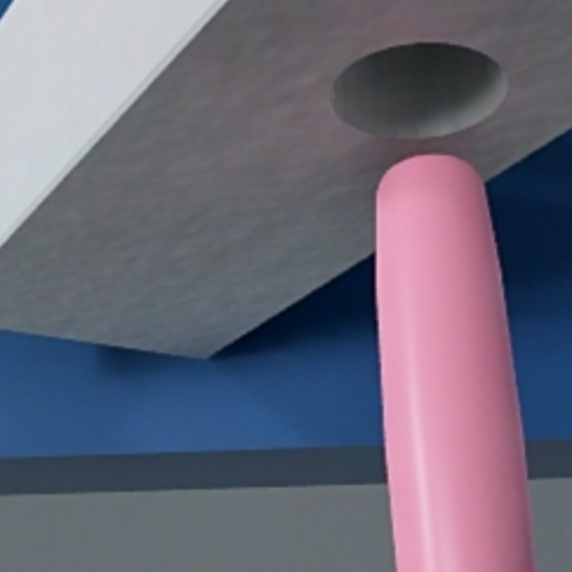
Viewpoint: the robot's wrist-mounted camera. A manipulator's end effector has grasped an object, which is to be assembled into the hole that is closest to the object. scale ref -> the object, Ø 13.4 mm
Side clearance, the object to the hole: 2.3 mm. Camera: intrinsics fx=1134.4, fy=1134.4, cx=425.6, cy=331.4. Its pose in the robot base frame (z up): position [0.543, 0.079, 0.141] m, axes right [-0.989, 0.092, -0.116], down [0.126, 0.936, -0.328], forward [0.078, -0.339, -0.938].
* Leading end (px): x=429, y=181
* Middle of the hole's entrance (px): x=419, y=94
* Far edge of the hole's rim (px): x=423, y=138
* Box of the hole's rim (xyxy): [329, 42, 507, 138]
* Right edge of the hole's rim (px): x=508, y=85
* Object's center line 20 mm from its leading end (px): x=445, y=348
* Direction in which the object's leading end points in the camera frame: [-0.08, -0.91, 0.41]
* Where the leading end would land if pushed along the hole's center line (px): x=426, y=148
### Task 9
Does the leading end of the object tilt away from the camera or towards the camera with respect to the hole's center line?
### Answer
Away
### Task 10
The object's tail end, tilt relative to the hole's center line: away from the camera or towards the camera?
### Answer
Towards
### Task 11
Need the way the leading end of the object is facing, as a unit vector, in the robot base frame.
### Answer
[0.00, -1.00, -0.08]
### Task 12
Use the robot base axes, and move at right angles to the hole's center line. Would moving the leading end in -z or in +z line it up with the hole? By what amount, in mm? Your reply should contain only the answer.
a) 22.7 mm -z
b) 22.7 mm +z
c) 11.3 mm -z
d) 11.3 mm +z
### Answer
d
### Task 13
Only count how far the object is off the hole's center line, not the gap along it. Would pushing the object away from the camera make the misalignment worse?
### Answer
Yes
